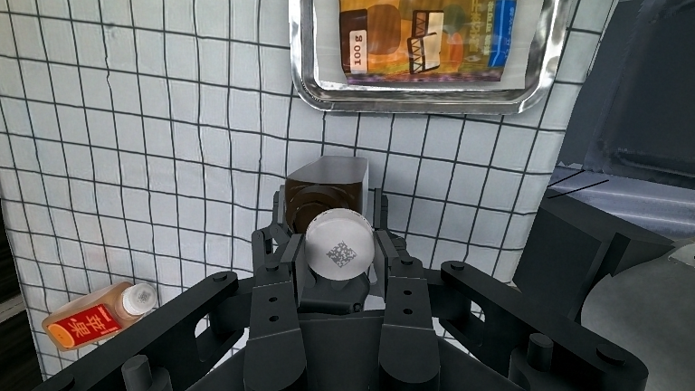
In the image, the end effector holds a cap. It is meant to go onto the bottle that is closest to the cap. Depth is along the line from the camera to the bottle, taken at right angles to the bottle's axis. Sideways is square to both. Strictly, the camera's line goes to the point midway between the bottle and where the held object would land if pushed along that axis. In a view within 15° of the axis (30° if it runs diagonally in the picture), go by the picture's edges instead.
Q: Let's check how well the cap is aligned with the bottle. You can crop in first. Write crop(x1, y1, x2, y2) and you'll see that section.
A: crop(260, 160, 440, 340)
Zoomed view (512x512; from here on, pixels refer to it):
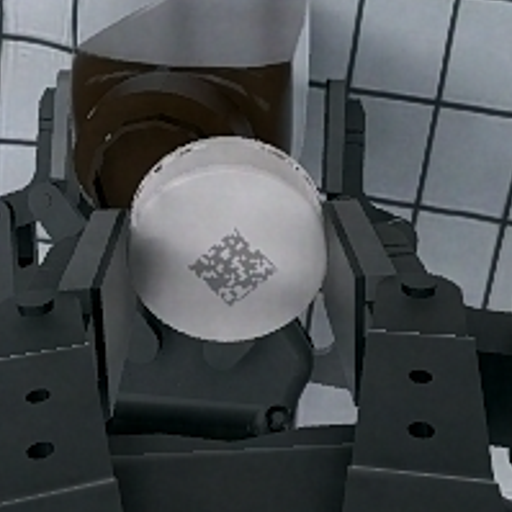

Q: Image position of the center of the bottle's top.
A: [156, 188]

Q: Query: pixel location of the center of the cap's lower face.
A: [227, 225]

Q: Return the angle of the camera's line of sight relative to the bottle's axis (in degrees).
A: 26°

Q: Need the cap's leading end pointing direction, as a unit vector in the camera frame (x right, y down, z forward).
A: [-0.04, -0.35, 0.94]

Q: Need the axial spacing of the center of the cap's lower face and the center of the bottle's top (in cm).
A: 2.37 cm

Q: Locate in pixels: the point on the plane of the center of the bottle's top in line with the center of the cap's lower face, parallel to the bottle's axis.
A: [241, 180]

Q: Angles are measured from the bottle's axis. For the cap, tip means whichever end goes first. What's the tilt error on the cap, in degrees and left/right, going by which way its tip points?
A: 9° left

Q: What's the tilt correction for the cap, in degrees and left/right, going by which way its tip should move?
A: 9° right

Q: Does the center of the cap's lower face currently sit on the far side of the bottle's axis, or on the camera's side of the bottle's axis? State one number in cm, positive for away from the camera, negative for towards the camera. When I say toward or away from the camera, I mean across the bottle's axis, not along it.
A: -1.02

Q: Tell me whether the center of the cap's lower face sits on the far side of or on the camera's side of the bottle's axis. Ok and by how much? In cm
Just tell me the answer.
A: Camera's side, 1.02 cm

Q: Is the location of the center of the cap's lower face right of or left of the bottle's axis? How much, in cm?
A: Right, 1.71 cm

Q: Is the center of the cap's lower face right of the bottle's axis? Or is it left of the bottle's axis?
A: Right

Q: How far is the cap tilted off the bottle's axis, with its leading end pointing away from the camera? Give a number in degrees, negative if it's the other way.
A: -1
